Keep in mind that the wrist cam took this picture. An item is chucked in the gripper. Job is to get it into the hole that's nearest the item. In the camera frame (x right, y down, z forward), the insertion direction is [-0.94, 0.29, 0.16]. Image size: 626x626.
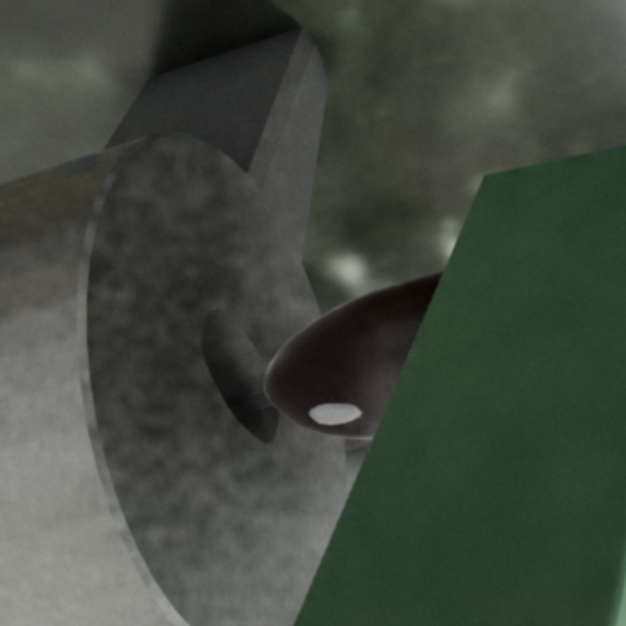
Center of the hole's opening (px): (242, 376)
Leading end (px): (282, 396)
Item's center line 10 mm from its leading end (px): (348, 380)
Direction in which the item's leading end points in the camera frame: [-0.82, 0.32, 0.48]
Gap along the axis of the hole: 5 mm
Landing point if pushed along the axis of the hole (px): (247, 406)

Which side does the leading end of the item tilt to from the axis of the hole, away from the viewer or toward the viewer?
Away

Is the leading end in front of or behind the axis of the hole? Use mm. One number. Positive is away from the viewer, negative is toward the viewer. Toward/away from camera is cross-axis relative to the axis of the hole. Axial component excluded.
0

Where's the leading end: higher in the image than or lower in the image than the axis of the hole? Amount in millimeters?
Lower, 3 mm

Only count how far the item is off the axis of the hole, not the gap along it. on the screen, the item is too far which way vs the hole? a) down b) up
a
